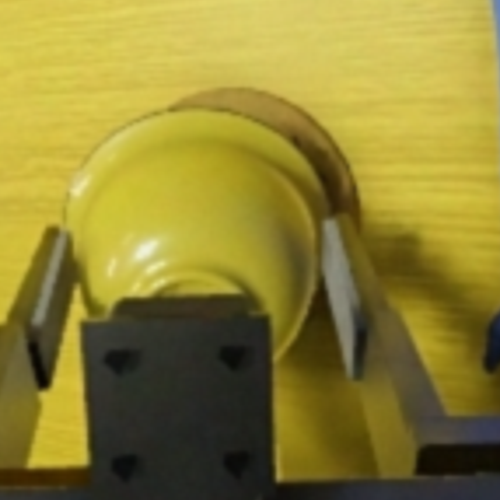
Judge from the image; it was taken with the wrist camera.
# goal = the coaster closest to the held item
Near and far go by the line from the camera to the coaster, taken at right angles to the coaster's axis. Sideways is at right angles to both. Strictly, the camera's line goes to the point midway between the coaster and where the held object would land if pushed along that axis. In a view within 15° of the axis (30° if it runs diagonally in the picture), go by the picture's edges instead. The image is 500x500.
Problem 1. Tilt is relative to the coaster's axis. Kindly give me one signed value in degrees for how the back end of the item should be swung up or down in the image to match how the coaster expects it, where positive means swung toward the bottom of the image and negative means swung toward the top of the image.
-22°
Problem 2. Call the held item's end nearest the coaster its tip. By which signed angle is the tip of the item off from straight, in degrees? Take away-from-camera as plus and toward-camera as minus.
+16°
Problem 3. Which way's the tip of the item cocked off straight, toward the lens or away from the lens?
Away
